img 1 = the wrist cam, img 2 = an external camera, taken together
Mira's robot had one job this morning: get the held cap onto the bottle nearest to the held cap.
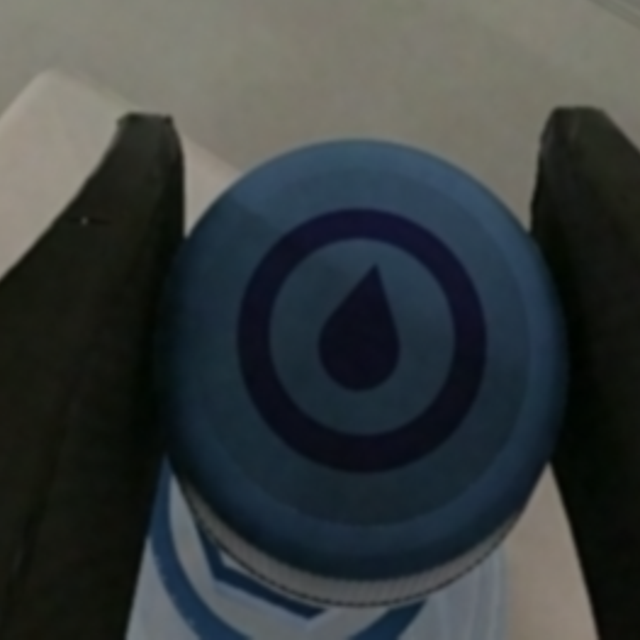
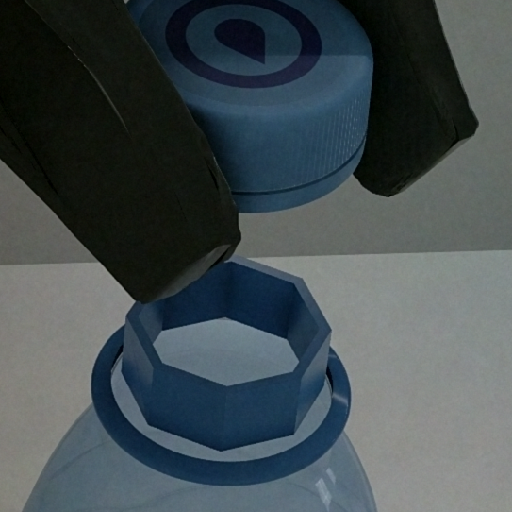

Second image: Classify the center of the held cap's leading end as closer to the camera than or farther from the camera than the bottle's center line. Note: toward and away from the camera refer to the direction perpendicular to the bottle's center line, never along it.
Closer
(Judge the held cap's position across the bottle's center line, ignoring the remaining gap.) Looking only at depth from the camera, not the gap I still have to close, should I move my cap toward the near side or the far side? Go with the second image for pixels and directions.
Toward the far side.
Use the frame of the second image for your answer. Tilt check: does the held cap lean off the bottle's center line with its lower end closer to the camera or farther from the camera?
Closer
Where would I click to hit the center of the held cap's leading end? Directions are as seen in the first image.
[355, 380]
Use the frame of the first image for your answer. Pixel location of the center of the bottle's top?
[304, 468]
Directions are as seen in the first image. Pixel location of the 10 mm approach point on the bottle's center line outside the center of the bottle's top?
[308, 445]
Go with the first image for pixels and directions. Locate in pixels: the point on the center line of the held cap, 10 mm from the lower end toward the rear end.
[360, 345]
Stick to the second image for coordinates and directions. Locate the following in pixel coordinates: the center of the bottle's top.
[229, 322]
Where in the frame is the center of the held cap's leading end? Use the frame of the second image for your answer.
[232, 128]
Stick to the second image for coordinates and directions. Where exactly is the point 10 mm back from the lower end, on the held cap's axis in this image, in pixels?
[240, 62]
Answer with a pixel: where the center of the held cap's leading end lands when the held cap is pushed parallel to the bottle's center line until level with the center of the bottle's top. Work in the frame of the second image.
[211, 331]
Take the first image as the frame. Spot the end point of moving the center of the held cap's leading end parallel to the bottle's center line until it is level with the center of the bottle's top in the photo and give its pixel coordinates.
[332, 469]
